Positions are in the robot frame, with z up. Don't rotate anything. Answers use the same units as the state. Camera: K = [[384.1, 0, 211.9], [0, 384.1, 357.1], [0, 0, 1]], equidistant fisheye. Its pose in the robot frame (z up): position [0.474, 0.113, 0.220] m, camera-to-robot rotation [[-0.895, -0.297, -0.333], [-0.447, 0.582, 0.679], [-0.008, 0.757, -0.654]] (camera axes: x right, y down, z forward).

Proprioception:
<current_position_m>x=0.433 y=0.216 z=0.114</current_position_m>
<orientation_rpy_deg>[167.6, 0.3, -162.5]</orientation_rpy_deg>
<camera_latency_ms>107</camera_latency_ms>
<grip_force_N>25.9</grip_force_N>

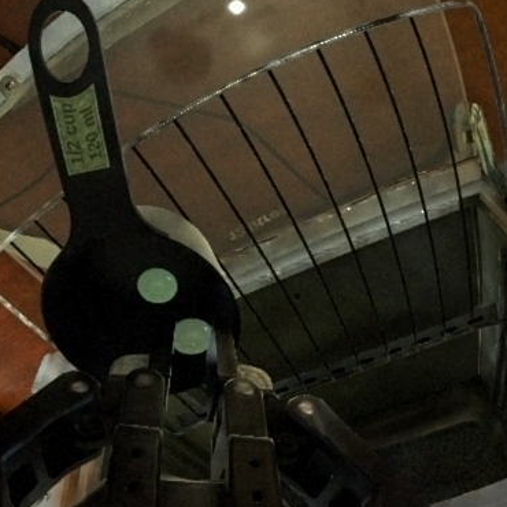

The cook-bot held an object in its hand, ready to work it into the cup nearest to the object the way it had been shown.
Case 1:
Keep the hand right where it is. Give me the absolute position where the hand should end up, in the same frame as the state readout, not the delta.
x=0.433 y=0.216 z=0.114
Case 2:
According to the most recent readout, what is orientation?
[167.6, 0.3, -162.5]
